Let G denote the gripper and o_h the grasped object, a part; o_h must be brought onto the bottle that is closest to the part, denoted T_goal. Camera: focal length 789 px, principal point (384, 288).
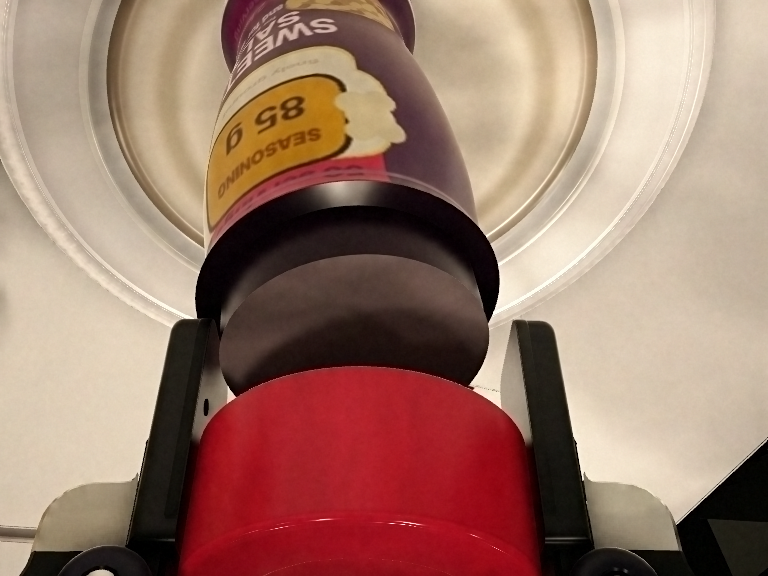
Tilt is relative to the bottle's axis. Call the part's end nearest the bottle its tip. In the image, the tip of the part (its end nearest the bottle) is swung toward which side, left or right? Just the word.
right
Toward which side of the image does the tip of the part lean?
Right
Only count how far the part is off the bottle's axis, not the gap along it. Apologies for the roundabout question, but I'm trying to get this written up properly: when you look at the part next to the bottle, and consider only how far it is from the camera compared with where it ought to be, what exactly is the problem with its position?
It's too far from the camera
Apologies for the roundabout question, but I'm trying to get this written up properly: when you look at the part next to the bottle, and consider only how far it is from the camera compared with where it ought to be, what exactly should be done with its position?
Move it closer to the camera
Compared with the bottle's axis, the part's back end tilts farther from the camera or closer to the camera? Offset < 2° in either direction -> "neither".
farther
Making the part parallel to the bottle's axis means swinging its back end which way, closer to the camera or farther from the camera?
closer
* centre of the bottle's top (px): (356, 355)
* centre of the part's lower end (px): (363, 463)
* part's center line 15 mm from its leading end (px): (361, 557)
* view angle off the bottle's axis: 49°
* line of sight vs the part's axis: 59°
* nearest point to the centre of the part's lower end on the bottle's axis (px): (364, 422)
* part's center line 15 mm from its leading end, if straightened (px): (373, 554)
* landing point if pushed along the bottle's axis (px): (355, 397)
